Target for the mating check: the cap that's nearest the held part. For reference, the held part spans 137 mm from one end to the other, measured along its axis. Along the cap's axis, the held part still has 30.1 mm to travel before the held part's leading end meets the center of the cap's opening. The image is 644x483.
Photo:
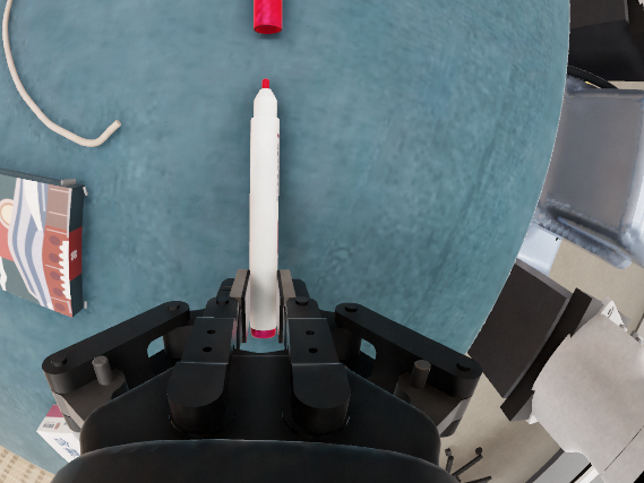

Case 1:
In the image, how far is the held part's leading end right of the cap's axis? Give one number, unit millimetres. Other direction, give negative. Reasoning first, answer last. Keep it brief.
Leading end at (265, 79), cap at (267, 29)
Gap along the axis ≈ 30.1 mm
Pushed straight in, it lands at (265, 28)
Its miss has a component of 1.8 px left
Scale that way ≈ 1.84 px/mm
Offset = 1.8 / 1.84 = 1.0 mm
Answer: -1.0
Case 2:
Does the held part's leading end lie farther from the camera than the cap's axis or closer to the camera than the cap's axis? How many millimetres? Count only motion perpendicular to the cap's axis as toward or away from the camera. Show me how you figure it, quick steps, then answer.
Leading end at (265, 79), cap at (267, 29)
Gap along the axis ≈ 30.1 mm
Pushed straight in, it lands at (265, 28)
Its miss has a component of 1.2 px closer to the camera
Scale that way ≈ 0.59 px/mm
Offset = 1.2 / 0.59 = 2.0 mm
Answer: 2.0 mm closer
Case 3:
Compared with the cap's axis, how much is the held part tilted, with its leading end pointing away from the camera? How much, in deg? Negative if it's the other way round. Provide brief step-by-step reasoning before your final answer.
If it were straight, the held part would be seen about 79° from end-on
It's seen about 63° from end-on
Its tail end leans 79 - 63 = 16° closer to the camera, so its leading end points farther from the camera
Answer: 16
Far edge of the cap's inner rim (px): (267, 33)
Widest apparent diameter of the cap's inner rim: 25 px
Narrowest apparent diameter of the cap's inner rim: 8 px
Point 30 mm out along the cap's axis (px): (267, 79)
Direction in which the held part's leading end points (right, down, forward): [0.01, -1.00, -0.07]
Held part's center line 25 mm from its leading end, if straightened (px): (265, 123)
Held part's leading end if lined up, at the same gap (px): (267, 79)
